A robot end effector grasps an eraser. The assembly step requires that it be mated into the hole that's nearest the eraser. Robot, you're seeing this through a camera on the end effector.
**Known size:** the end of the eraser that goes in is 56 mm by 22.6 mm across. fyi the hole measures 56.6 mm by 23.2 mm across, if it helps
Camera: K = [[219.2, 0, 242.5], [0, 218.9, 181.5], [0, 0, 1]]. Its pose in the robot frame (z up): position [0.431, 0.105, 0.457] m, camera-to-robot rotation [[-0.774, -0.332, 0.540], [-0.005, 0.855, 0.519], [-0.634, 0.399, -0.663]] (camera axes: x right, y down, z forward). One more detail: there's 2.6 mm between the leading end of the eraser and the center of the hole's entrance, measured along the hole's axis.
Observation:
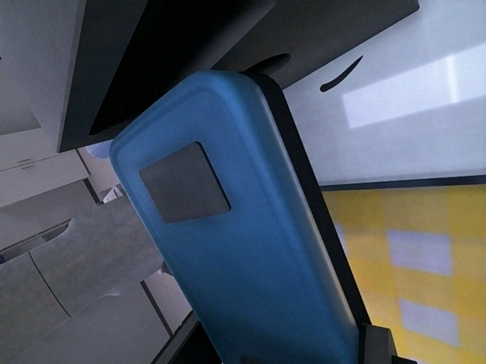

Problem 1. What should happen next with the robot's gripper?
Twist the eraser 9° anticlockwise, as seen from its back end. Shift the eraser 0.7 mm to the left and 11.6 mm nearer to the camera. Then push it straight in.

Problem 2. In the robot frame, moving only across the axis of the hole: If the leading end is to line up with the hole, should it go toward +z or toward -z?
+z

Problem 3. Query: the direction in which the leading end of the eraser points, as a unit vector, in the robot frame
[0.51, -0.86, 0.02]

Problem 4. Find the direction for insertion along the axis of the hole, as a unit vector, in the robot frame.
[0.52, -0.85, 0.00]

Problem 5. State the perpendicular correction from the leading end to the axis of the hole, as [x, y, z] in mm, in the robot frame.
[-7.9, -4.9, 7.0]

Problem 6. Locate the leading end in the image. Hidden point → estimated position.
(173, 106)

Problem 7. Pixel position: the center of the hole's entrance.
(159, 84)

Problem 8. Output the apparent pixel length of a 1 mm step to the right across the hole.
4.4

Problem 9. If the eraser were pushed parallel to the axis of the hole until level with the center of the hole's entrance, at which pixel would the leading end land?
(169, 98)
